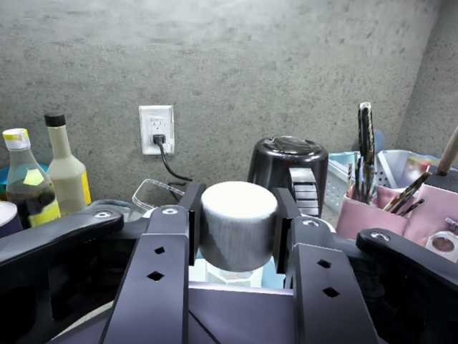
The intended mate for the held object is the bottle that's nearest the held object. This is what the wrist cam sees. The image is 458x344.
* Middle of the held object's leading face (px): (235, 245)
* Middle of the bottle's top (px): (233, 260)
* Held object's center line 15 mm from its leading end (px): (238, 216)
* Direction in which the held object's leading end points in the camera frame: [-0.06, 0.91, 0.42]
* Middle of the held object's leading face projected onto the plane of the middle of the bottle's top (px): (234, 264)
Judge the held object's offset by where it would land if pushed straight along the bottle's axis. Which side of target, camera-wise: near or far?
Near.
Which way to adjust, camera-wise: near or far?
Far.
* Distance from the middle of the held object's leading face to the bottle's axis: 3 mm
